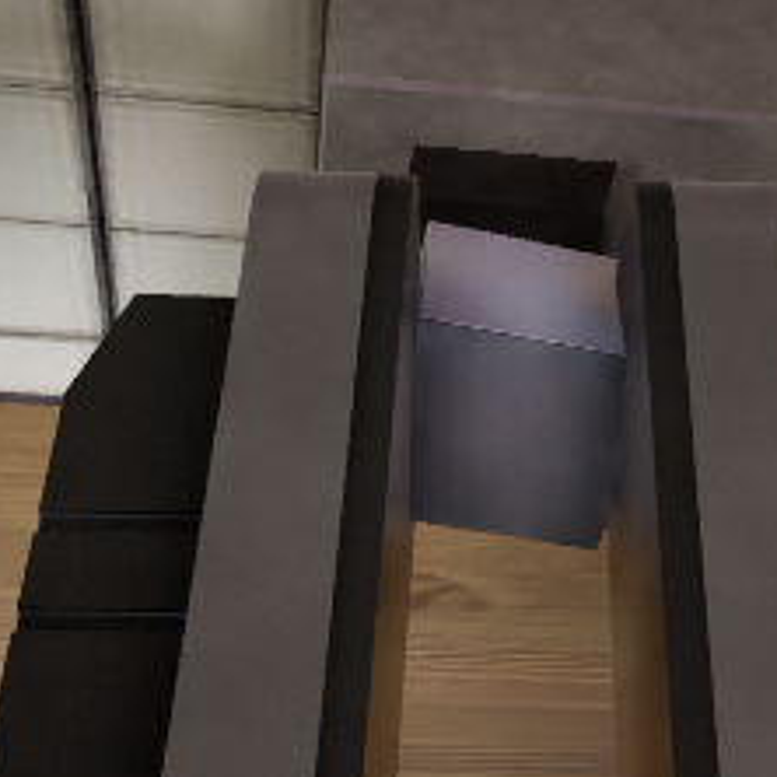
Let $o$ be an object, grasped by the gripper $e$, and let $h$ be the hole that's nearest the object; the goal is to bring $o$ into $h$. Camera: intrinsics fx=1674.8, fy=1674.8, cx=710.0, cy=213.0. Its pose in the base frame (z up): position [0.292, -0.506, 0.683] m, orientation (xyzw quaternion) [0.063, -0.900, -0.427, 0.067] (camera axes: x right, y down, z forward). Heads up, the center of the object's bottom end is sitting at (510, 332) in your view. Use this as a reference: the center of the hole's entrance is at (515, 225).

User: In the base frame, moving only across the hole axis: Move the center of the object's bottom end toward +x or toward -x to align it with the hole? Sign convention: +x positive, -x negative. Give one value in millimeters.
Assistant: 0
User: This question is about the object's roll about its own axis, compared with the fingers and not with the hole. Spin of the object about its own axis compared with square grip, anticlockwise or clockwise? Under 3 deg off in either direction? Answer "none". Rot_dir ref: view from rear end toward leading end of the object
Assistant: Clockwise
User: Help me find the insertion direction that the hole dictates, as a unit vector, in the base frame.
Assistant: [0.00, 0.00, -1.00]
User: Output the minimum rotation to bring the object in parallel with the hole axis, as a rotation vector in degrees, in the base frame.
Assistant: [-27, -1, 0]
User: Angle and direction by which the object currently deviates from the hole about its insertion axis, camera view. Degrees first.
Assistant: 6° clockwise
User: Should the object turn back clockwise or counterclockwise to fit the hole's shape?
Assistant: counterclockwise
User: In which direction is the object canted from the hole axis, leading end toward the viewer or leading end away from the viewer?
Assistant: Away
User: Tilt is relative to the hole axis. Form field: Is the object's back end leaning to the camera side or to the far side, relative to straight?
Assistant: The back end leans 27° to the camera side.
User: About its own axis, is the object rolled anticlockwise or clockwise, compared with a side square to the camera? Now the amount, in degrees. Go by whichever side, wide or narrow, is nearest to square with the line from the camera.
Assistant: Clockwise, 14 deg
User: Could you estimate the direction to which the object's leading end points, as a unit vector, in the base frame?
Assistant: [-0.02, 0.45, -0.89]
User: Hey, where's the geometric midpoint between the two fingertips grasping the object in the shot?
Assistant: (517, 410)
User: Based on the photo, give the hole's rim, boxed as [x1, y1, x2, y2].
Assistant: [397, 144, 643, 297]
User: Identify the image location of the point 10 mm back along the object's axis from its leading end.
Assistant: (512, 432)
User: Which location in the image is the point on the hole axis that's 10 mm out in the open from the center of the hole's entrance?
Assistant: (514, 376)
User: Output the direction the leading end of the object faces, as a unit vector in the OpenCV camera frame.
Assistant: [-0.11, -0.41, 0.90]
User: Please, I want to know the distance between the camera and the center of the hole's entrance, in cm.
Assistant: 9.4 cm
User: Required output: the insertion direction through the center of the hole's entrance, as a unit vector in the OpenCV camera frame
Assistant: [-0.07, -0.78, 0.63]
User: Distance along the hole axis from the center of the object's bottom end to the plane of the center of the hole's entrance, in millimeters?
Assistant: 7 mm
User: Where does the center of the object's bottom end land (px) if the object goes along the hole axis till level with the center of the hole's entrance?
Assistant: (512, 225)
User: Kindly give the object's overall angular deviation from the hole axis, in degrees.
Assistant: 27 deg
